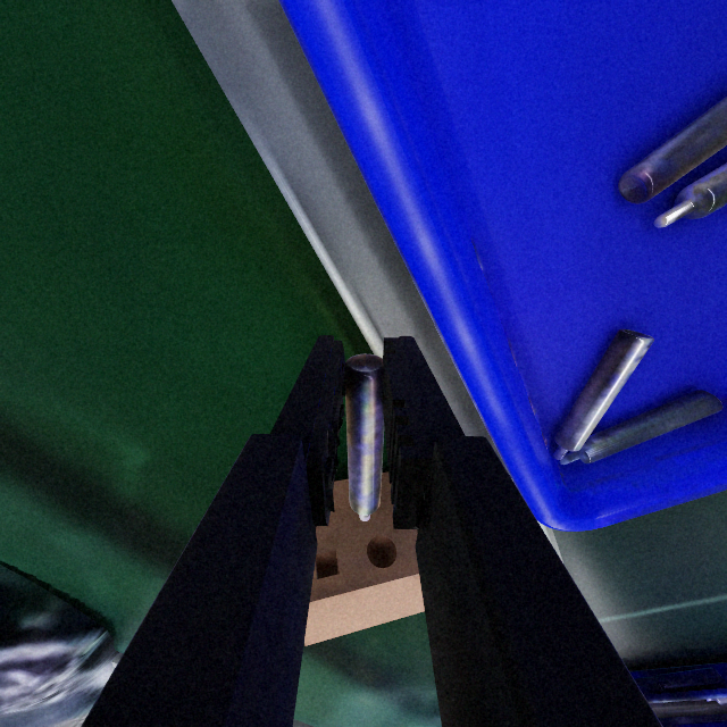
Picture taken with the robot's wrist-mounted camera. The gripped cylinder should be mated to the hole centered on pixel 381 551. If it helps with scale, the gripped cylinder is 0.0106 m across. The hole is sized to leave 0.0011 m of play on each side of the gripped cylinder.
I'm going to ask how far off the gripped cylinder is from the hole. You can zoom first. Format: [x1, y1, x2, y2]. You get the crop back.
[260, 420, 480, 640]
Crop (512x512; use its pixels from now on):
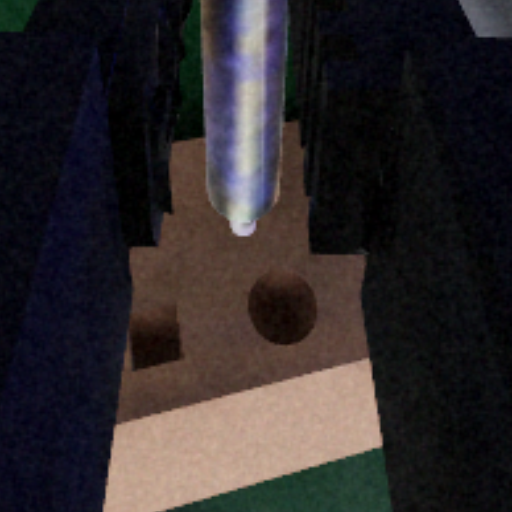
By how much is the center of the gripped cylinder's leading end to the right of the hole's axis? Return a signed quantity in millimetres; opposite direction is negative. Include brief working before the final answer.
Leading end at (243, 228), hole at (282, 305)
Gap along the axis ≈ 29.8 mm
Pushed straight in, it lands at (239, 328)
Its miss has a component of 41.2 px left
Scale that way ≈ 5.5 px/mm
Offset = 41.2 / 5.5 = 7.5 mm
So: -7.5
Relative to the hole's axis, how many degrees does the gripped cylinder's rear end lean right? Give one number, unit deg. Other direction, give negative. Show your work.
Leading end at (243, 228)
30 mm back along its center line: (243, 95)
If it were straight, that would be at (247, 93)
The difference has a component of 3.3 px left
At about 7.46 px/mm, that's 3.3 / 7.46 = 0.4 mm
Its rear end leans asin(0.4 / 30) = 1° that way, so its leading end points right
So: -1
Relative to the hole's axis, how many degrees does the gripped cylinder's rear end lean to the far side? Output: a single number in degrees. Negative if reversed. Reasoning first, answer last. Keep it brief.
If it were straight, the gripped cylinder would be seen about 32° from end-on
It's seen about 31° from end-on
Its rear end leans 32 - 31 = 1° to the near side, so its leading end points to the far side
So: -1
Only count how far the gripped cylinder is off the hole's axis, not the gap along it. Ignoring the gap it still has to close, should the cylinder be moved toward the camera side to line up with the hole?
No
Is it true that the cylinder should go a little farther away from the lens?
Yes
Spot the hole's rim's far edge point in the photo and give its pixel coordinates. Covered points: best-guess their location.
(283, 269)
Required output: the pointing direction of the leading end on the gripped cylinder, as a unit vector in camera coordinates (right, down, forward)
[0.00, 0.87, 0.49]
